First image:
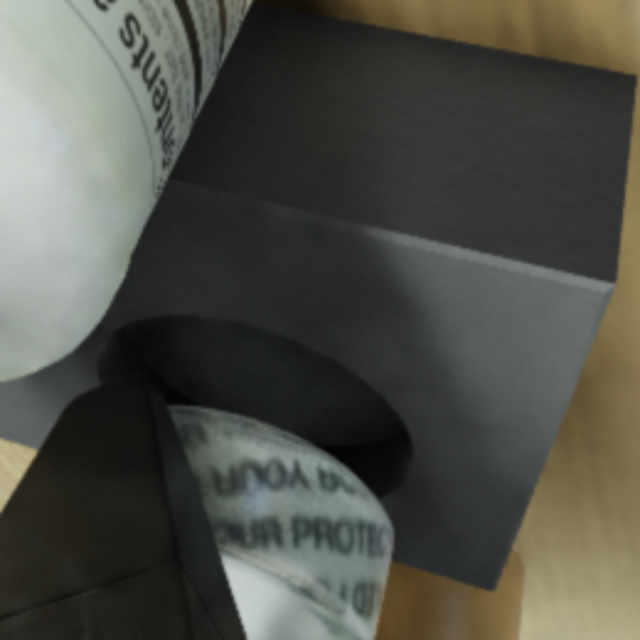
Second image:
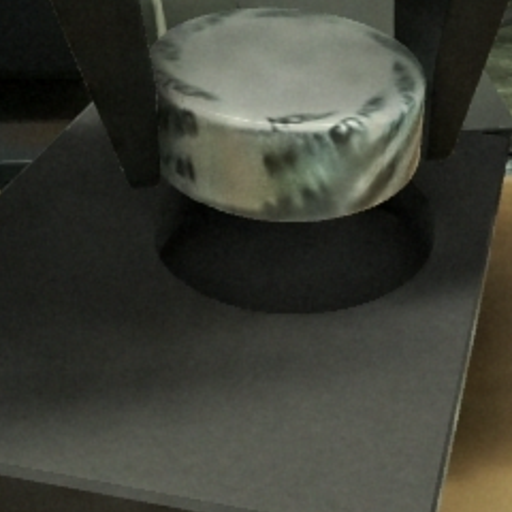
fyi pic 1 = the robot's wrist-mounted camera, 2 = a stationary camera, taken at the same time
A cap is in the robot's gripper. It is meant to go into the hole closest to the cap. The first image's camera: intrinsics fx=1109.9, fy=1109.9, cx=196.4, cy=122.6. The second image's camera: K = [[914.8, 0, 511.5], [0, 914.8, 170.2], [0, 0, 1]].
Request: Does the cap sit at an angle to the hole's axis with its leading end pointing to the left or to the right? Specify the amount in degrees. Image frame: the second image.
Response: left, 1°

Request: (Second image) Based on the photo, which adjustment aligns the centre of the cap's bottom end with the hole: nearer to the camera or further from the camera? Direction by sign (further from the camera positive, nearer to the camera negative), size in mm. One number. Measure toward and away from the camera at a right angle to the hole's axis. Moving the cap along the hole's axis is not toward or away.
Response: -2
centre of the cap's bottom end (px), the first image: (237, 483)
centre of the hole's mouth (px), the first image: (249, 417)
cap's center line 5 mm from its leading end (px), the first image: (226, 521)
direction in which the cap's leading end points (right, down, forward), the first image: [0.29, -0.70, 0.65]
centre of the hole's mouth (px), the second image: (298, 218)
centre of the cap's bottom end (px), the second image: (288, 155)
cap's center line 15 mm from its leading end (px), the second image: (292, 66)
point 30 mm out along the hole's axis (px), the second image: (304, 46)
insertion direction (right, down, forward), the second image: [-0.15, 0.82, 0.54]
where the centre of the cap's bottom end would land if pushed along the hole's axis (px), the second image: (287, 209)
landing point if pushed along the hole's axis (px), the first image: (261, 412)

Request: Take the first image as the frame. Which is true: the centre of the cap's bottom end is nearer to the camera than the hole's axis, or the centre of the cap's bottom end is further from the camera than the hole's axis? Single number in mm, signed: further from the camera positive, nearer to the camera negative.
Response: -3

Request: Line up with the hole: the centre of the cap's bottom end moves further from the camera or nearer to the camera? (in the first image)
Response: further
